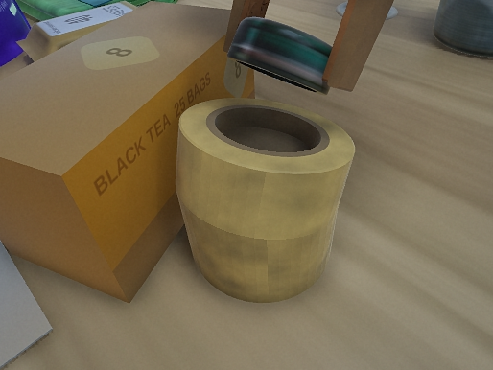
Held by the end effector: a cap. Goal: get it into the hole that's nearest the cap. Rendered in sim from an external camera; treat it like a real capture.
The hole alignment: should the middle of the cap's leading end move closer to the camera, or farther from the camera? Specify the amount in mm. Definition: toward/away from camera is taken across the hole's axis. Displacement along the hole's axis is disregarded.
1 mm closer
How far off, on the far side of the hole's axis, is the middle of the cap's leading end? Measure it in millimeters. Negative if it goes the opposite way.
+1
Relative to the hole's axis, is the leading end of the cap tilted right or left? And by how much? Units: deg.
11° left
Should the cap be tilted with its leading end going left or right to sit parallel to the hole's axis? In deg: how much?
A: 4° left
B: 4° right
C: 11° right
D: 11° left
C
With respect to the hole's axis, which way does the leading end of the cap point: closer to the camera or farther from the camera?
Closer
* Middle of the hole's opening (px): [268, 127]
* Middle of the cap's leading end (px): [276, 76]
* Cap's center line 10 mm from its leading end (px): [286, 52]
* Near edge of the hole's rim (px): [264, 150]
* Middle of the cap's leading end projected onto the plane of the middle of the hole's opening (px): [267, 126]
